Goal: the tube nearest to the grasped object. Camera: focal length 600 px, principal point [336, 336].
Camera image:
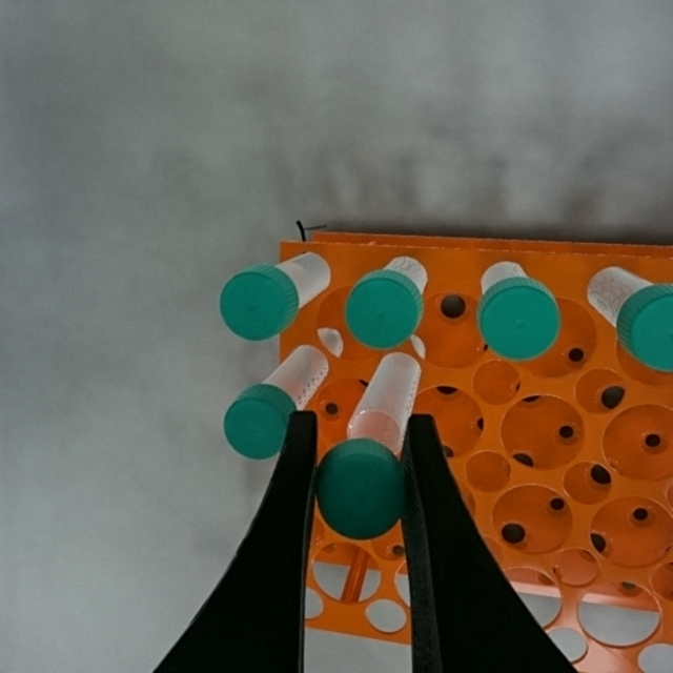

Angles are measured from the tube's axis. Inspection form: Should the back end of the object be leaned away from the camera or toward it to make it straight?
The back end should be leaned 13° away from the camera.
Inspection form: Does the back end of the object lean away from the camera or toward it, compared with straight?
The back end leans 13° toward the camera.
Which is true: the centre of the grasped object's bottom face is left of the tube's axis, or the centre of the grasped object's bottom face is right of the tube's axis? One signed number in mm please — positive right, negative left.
0.3
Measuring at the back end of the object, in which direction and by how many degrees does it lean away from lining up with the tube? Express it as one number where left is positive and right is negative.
-8°
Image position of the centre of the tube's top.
[375, 434]
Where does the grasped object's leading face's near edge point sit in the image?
[373, 439]
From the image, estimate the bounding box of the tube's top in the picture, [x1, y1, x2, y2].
[346, 407, 404, 461]
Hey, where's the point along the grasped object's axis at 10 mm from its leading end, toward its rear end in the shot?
[361, 496]
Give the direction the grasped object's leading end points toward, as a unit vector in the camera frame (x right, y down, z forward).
[0.01, -0.08, 1.00]
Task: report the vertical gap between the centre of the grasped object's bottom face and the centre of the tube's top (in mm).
28.4 mm
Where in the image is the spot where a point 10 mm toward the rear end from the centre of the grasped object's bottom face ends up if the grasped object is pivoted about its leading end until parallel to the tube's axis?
[352, 502]
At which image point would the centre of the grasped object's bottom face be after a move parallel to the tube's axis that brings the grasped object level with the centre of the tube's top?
[376, 435]
